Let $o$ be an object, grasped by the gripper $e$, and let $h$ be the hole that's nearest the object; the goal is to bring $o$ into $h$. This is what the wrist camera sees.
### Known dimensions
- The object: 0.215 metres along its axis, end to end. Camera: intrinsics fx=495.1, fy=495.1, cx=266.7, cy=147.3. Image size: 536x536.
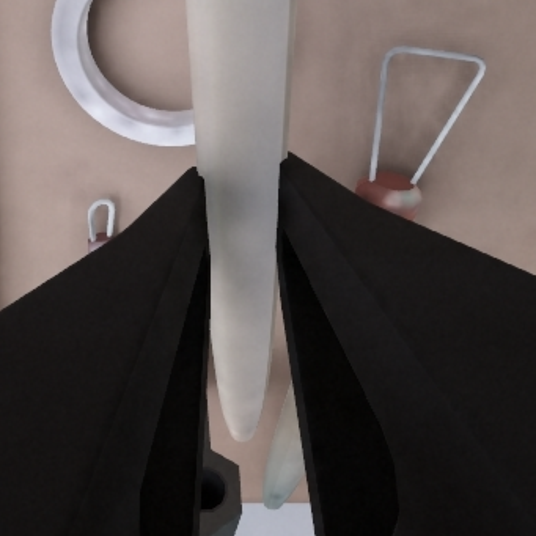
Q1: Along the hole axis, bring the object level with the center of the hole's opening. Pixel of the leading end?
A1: (225, 490)
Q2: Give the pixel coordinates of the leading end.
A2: (242, 432)
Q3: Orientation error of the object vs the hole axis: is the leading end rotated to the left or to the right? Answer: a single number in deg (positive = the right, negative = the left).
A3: 8
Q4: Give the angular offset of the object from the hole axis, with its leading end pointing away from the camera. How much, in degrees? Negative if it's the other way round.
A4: 10
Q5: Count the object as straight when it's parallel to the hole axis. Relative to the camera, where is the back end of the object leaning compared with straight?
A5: Toward the camera
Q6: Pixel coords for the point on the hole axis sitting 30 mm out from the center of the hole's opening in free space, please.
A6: (216, 440)
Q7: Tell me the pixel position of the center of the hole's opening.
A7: (204, 488)
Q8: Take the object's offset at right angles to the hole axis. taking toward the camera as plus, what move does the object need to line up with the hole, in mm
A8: +1.6 mm
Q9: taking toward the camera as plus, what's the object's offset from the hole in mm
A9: -1.6 mm
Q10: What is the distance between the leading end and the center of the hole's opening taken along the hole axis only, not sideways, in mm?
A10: 35.4
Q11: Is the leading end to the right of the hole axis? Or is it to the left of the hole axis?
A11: Right
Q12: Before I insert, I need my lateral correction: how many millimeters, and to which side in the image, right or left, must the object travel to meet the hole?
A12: 7.0 mm, left
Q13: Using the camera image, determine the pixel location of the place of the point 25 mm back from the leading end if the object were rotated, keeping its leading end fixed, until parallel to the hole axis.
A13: (257, 382)
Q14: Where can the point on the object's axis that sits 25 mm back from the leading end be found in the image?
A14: (241, 394)
